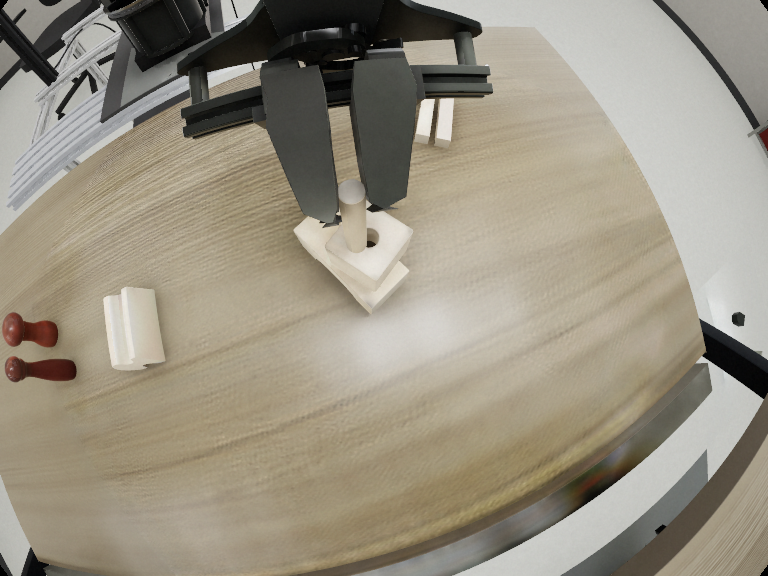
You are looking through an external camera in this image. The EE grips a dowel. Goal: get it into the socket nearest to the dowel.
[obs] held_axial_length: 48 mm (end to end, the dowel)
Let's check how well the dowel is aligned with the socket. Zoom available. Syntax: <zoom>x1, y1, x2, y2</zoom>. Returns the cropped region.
<zoom>310, 200, 410, 300</zoom>
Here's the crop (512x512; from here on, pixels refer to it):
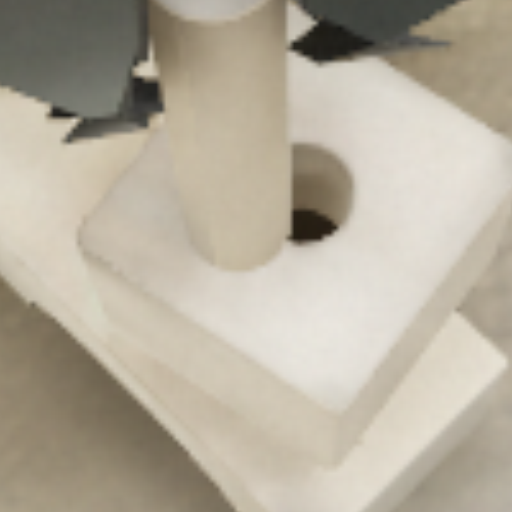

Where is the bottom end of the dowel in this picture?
(238, 224)

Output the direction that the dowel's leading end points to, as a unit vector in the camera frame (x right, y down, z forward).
[-0.04, 0.22, 0.97]

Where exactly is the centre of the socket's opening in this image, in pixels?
(300, 191)

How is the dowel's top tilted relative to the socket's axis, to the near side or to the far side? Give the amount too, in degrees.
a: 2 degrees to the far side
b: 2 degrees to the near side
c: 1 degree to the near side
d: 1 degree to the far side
a

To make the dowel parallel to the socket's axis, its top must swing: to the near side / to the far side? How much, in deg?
2 degrees to the near side

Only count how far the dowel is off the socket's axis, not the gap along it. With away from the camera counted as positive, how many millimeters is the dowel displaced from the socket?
-2.8 mm

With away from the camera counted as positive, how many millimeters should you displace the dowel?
2.8 mm
